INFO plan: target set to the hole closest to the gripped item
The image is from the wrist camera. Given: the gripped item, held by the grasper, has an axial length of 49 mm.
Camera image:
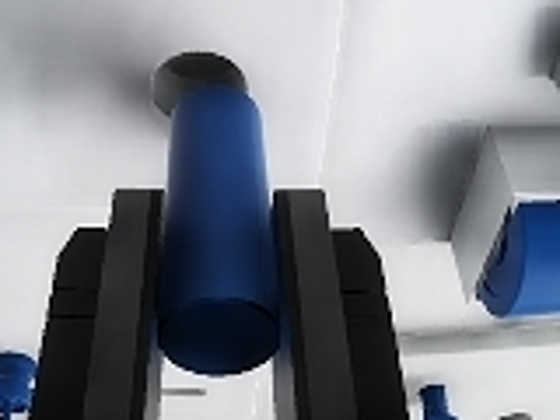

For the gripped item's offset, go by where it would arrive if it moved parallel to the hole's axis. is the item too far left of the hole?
no

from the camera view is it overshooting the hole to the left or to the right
to the right

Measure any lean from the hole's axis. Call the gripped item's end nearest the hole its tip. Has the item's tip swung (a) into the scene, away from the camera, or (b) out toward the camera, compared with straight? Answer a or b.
a

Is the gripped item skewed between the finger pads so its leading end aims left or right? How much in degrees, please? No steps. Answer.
0 degrees

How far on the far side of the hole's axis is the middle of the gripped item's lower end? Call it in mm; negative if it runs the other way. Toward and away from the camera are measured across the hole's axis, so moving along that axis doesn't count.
4.7

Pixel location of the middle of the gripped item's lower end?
[216, 122]

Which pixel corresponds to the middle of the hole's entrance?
[198, 90]

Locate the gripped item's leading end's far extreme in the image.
[216, 158]

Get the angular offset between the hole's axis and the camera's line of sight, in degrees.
40

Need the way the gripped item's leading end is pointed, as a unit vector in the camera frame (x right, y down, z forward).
[0.04, -0.56, 0.83]

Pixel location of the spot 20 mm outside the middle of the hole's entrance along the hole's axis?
[198, 172]

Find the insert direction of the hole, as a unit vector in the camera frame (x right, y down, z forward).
[0.03, -0.67, 0.74]

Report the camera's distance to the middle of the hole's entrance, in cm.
13.4 cm

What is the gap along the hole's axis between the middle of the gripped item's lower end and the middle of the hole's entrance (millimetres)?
3.1

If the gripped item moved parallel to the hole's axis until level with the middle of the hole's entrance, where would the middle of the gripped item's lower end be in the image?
[215, 110]

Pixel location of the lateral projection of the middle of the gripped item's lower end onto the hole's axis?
[198, 102]

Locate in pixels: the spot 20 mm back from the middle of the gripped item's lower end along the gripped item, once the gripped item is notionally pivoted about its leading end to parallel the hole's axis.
[217, 207]
